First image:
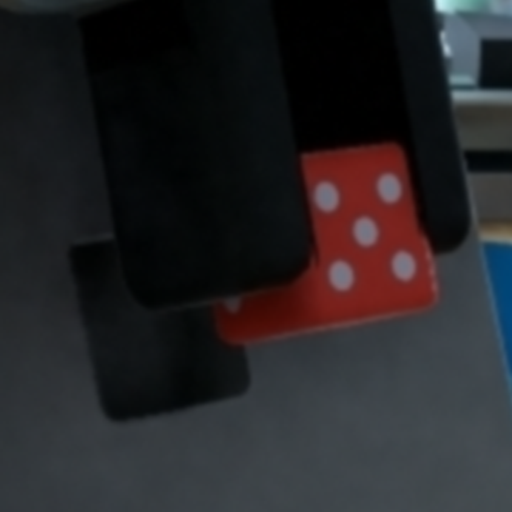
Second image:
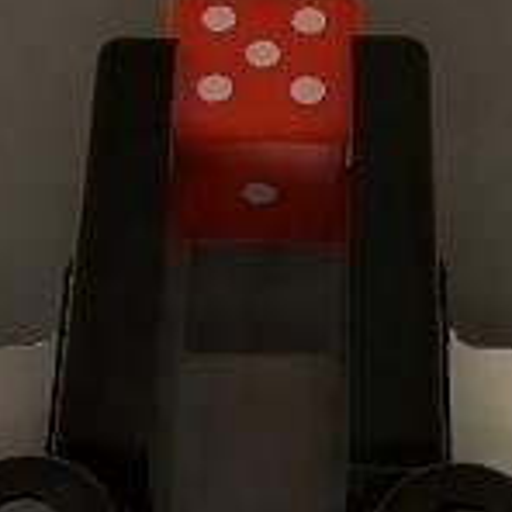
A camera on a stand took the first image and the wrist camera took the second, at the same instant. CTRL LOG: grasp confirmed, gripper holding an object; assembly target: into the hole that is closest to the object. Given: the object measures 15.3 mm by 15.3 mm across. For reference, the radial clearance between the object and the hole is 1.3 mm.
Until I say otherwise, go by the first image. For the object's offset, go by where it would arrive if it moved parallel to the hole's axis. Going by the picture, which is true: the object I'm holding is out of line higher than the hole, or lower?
higher

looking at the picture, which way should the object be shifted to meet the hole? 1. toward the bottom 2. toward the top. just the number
1

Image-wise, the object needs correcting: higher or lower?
Lower
